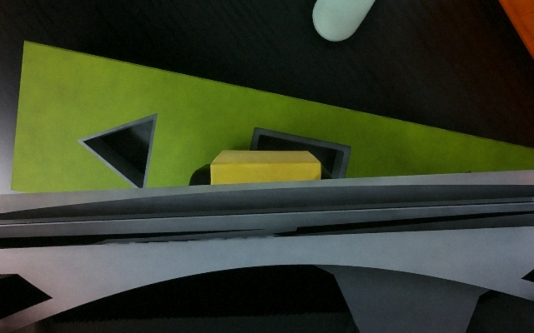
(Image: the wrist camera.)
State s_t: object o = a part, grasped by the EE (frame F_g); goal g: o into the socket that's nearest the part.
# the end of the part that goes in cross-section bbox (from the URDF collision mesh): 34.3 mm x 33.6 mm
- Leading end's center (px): (266, 192)
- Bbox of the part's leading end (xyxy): [222, 149, 310, 232]
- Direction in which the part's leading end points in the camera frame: [-0.01, -0.16, 0.99]
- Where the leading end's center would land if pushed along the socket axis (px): (266, 190)

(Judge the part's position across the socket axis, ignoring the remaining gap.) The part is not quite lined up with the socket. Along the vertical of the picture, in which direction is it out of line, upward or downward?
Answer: Downward

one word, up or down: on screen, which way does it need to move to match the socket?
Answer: up

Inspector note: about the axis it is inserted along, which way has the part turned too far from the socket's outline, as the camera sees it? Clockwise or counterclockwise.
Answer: counterclockwise

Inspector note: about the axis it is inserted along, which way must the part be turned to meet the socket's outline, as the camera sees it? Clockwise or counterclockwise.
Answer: clockwise
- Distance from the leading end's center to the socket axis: 11.1 mm
